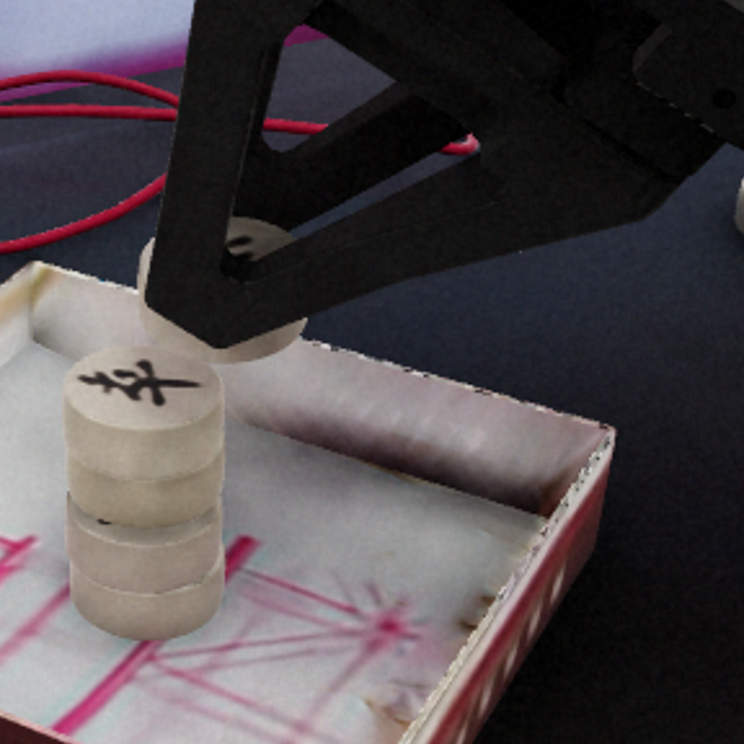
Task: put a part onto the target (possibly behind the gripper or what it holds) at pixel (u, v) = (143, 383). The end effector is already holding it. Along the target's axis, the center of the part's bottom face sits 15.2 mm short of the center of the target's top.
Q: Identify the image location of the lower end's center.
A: [223, 315]
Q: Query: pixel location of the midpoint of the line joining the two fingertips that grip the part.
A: [199, 272]
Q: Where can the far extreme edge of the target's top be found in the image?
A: [146, 342]
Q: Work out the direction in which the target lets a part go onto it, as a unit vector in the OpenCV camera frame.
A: [0.00, 0.84, 0.54]
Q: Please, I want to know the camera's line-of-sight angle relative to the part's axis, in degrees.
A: 54°
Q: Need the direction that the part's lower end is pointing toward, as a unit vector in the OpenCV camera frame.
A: [0.04, 0.77, 0.63]
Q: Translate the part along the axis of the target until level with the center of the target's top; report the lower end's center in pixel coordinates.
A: [218, 396]
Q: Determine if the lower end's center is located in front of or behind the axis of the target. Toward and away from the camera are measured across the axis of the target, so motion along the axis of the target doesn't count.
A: in front
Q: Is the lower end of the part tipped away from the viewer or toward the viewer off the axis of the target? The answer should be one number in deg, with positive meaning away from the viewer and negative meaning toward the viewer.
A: 7
